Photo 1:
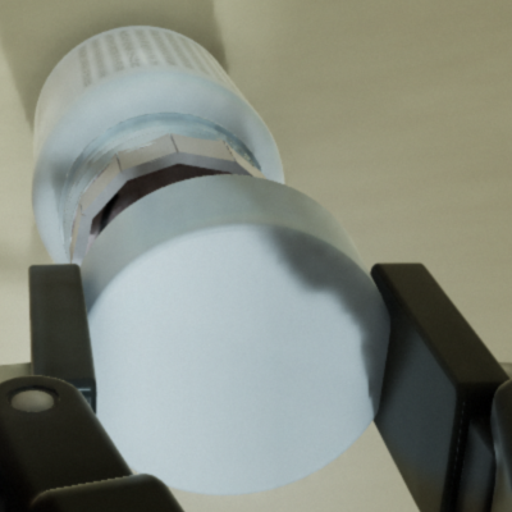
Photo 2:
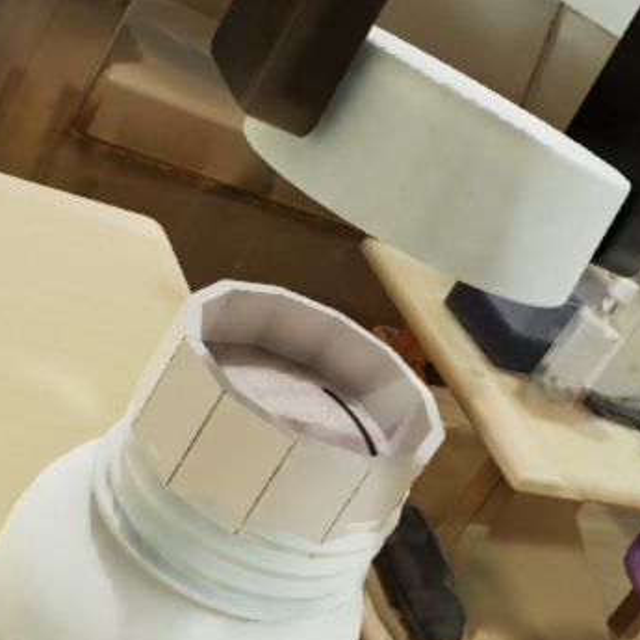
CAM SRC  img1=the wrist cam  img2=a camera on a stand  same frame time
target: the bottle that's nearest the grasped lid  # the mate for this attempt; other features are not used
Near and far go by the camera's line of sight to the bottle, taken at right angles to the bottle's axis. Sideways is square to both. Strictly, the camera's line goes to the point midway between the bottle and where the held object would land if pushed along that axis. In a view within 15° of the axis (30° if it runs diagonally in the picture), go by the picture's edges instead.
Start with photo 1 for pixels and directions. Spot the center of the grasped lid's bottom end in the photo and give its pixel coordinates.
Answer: (217,309)
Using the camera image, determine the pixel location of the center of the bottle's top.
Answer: (183,258)
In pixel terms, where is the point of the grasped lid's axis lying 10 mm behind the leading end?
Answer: (227,343)
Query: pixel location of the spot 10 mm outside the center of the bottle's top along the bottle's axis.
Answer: (190,280)
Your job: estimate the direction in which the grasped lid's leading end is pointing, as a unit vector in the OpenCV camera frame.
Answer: [0.01, -0.42, 0.91]
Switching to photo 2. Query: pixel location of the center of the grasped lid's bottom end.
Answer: (410,211)
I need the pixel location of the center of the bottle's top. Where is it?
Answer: (320,368)
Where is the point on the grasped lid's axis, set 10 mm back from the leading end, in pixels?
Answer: (449,141)
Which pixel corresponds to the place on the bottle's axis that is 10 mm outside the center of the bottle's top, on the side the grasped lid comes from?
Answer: (358,308)
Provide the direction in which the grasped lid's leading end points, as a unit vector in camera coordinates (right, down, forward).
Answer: [-0.50, 0.85, 0.16]
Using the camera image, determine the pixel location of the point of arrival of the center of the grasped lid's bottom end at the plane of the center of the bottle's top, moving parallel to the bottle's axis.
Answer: (309,370)
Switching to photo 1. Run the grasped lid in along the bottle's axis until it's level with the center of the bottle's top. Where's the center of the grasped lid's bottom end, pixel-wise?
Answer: (196,251)
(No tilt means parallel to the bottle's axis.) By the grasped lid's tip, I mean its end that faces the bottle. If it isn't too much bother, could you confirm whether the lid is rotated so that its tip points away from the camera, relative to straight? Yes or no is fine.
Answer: No
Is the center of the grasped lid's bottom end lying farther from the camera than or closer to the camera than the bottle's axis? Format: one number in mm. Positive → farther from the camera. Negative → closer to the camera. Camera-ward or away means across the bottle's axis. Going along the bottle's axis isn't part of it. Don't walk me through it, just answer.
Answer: -0.6
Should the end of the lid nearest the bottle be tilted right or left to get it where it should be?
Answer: left
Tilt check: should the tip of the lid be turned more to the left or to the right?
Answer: left
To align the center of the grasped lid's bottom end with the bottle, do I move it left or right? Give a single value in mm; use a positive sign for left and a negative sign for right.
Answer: 2.5
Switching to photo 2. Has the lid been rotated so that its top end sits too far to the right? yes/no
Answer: no
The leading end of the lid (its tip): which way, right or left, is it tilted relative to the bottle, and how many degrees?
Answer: Right, 3.1°
